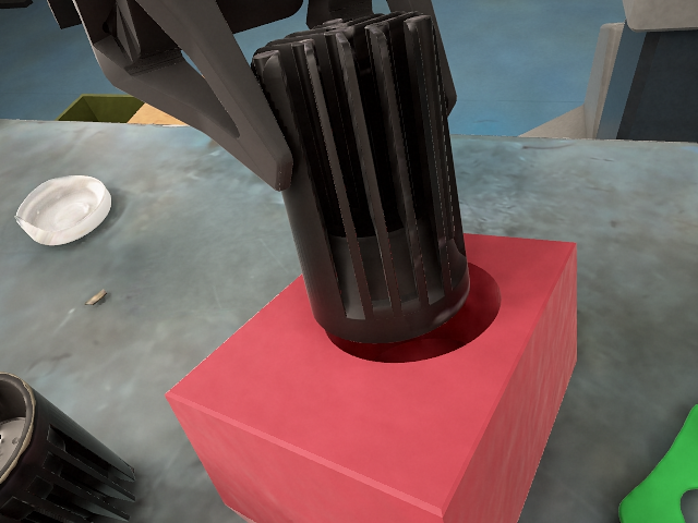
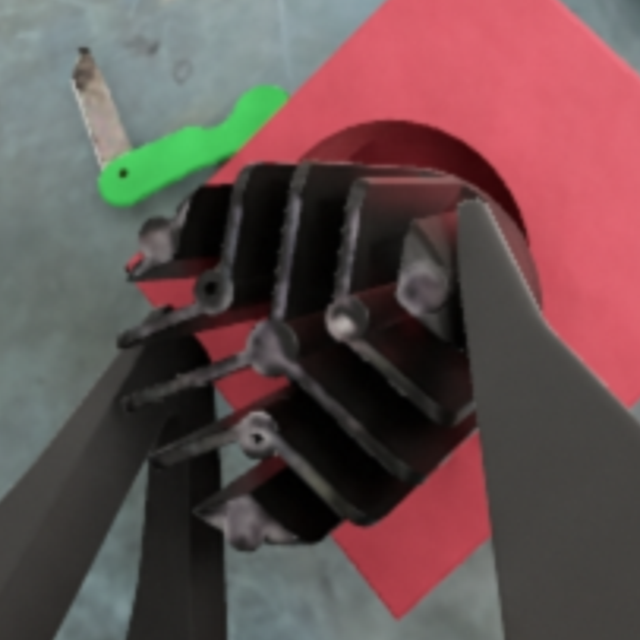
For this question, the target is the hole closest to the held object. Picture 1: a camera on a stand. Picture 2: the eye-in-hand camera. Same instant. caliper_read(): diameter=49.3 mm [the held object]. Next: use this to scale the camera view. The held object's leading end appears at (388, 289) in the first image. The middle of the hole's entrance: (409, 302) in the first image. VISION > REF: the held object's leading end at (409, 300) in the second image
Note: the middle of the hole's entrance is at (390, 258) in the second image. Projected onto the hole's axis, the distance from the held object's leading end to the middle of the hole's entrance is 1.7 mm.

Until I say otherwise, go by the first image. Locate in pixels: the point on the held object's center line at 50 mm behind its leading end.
(358, 134)
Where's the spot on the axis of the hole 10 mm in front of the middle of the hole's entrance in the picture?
(403, 274)
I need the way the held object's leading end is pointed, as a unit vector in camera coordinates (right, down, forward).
[0.20, 0.83, 0.53]
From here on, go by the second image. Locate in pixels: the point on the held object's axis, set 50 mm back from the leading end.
(333, 326)
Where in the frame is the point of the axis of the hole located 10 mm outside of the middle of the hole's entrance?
(378, 264)
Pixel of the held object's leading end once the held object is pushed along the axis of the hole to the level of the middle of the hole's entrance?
(411, 298)
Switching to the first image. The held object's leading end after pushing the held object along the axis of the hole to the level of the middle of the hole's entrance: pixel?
(389, 294)
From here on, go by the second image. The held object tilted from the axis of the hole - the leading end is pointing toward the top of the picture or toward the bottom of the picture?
Down
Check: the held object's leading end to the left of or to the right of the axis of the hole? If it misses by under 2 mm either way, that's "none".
Right
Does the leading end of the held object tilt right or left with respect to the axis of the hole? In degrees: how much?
Right, 1°
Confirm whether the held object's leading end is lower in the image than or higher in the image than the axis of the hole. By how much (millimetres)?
Lower, 7.3 mm
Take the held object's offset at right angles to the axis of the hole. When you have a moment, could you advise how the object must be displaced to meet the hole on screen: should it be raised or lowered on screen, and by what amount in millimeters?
Raised, 7.3 mm
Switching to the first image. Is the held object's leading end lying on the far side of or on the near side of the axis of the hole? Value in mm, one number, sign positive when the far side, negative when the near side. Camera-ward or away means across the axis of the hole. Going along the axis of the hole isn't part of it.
6.4
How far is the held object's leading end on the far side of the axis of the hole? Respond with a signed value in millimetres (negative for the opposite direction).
6.4
